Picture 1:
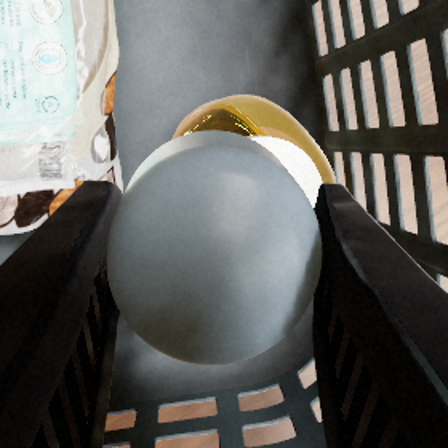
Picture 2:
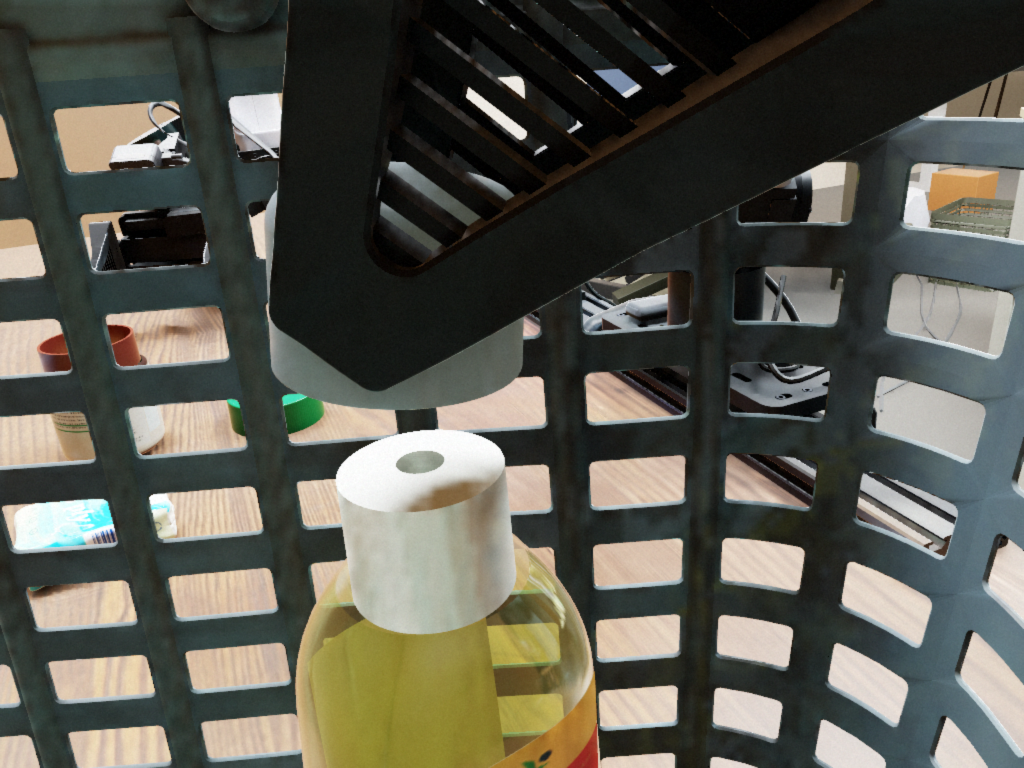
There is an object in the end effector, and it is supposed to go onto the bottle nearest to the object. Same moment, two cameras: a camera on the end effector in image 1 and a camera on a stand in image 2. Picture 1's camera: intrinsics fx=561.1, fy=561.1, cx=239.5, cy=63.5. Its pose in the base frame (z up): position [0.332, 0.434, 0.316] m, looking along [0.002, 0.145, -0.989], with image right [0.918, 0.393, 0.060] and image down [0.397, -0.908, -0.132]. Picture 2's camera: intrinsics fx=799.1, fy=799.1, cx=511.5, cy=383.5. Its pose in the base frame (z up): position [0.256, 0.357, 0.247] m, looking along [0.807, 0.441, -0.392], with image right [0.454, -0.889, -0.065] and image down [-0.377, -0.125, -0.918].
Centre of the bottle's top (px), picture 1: (265,197)
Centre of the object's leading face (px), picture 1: (212,220)
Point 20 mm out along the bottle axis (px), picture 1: (275,208)
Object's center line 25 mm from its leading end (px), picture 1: (216,265)
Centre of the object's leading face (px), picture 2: (399,359)
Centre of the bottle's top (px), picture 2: (420,462)
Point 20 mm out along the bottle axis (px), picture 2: (405,348)
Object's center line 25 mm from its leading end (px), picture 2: (397,174)
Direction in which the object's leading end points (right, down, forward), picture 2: [-0.05, 0.92, 0.38]
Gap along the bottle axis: 22.9 mm
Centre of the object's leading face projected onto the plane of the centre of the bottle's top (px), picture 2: (418,502)
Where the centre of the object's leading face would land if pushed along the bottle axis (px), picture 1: (211,206)
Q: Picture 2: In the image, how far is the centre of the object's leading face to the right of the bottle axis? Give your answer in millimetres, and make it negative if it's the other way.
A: -1.1
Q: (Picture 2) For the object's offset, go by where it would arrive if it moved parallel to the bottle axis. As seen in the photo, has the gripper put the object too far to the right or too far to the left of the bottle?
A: It has put it too far to the left.
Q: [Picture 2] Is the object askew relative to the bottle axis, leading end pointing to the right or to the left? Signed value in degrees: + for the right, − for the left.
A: -6
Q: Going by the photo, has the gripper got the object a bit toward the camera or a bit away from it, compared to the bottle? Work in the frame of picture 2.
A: A bit toward the camera, 12.5 mm.
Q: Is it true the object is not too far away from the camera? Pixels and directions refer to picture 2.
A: Yes
